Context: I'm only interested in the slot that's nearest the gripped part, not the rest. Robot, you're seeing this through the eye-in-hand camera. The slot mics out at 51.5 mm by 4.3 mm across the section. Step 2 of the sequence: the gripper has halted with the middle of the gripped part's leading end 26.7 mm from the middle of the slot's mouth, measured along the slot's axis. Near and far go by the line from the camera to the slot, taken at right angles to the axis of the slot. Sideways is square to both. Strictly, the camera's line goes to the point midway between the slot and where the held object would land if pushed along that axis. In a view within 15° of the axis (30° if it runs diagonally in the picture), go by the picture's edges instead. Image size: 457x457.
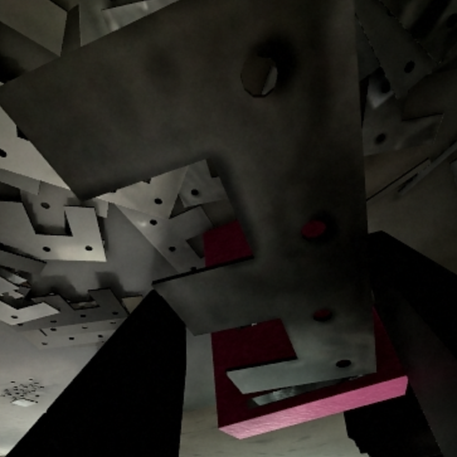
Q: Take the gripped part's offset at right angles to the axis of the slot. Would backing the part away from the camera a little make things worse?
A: No
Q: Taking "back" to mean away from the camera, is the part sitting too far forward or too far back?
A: too far forward
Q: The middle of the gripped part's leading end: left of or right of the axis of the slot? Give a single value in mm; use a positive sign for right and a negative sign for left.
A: 1.4
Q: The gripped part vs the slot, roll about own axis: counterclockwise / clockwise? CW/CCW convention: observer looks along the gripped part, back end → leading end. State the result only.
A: clockwise
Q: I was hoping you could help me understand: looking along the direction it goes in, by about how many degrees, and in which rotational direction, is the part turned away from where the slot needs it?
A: 6.7° clockwise
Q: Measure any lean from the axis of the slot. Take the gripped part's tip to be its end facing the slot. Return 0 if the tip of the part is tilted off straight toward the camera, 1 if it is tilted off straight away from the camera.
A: 0
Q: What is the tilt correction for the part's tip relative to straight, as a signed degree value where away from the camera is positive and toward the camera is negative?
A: +5.7°
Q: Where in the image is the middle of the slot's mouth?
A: (305, 387)
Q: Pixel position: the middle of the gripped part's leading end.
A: (306, 381)
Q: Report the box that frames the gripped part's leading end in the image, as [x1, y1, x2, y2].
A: [242, 368, 376, 393]
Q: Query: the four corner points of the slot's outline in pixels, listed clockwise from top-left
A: (251, 398), (360, 366), (364, 376), (252, 407)
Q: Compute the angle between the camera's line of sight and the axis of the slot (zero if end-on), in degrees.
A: 19.9
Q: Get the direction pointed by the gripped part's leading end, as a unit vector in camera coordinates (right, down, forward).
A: [0.31, 0.65, 0.70]
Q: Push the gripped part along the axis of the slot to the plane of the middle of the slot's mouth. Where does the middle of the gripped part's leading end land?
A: (318, 401)
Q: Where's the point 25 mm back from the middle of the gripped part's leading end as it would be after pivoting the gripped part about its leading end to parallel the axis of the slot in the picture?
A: (290, 354)
